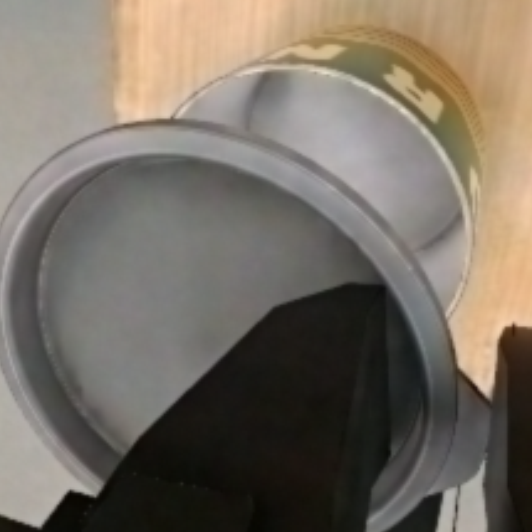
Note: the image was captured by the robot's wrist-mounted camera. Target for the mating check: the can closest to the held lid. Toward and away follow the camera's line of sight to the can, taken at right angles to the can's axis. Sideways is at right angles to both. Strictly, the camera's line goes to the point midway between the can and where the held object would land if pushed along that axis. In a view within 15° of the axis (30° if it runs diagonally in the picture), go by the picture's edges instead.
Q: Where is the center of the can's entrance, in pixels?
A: (297, 236)
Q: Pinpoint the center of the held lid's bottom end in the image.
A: (216, 350)
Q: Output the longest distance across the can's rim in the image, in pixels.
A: 329 px
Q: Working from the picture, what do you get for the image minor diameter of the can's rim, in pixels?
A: 282 px
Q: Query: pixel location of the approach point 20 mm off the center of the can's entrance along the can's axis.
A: (258, 290)
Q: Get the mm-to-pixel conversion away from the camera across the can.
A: 4.6
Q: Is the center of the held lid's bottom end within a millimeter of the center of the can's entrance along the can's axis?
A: no
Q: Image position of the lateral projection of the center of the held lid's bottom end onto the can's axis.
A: (214, 350)
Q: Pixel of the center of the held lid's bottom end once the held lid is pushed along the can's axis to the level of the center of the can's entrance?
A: (298, 235)
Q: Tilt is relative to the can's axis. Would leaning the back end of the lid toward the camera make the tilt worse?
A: Yes
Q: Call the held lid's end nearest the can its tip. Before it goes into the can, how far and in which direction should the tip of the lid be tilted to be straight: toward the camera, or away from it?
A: 6° toward the camera
